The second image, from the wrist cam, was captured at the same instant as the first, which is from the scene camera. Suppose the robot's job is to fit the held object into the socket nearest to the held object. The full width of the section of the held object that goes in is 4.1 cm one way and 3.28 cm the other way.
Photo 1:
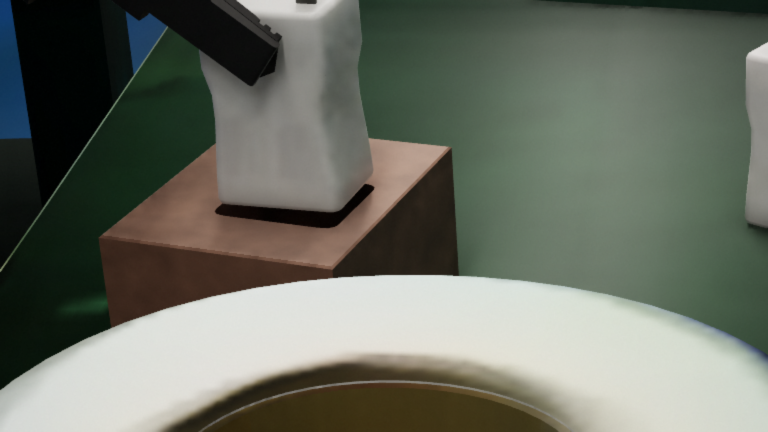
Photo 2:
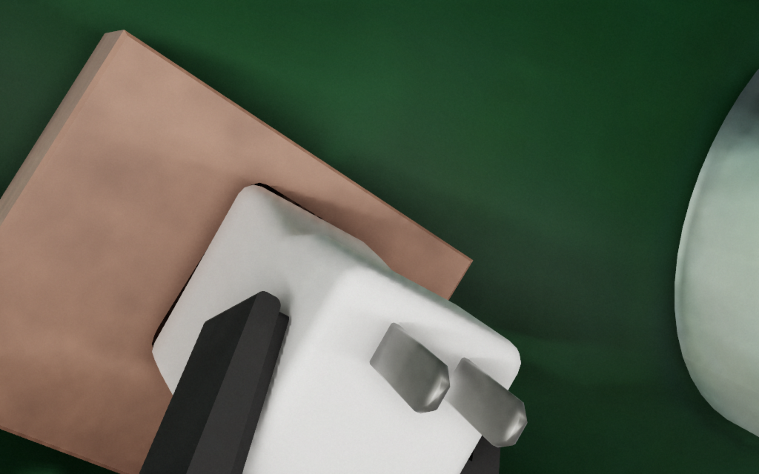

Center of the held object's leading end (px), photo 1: (297,189)
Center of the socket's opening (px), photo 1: (295,199)
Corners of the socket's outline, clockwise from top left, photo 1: (210,214), (259,171), (378,185), (333,229)
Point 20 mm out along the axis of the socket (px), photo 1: (289,139)
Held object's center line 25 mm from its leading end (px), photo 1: (289,114)
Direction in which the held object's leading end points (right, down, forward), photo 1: [0.08, 0.91, 0.41]
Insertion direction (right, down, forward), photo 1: [0.07, 0.91, 0.42]
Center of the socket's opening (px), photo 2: (266,298)
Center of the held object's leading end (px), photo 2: (263,298)
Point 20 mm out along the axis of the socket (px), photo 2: (293,329)
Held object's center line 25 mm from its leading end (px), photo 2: (296,341)
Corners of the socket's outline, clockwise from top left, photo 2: (252,175), (376,252), (278,411), (144,350)
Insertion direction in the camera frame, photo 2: [-0.39, -0.22, 0.89]
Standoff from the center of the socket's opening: 2.7 mm
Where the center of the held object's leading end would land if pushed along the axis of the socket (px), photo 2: (260,294)
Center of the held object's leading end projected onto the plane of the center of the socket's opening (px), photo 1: (298,197)
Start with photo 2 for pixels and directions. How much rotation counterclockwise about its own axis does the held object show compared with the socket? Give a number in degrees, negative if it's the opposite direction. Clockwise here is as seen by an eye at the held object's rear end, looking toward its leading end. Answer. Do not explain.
3
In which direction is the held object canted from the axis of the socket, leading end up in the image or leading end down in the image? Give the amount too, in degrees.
1° up
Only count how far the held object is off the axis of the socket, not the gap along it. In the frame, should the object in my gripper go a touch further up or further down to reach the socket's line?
down
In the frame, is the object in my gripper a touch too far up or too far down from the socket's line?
up
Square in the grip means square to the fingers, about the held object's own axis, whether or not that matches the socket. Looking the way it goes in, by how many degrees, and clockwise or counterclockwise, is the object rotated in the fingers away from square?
It's rotated 2° counterclockwise away from square.
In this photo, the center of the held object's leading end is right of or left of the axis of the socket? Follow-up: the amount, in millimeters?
1.3 mm left
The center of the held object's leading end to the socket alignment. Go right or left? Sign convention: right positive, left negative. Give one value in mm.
1.3
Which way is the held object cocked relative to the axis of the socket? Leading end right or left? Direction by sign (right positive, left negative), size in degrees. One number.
1
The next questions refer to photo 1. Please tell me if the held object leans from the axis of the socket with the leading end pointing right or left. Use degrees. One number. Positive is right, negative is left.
1
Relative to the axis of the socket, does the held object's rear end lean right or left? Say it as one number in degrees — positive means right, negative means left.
-1
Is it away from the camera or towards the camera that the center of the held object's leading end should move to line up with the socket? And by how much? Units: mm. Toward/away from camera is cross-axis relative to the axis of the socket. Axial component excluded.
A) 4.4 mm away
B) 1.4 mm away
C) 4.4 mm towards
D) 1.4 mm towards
D
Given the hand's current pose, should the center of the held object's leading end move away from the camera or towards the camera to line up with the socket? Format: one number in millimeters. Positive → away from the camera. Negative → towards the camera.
-1.4
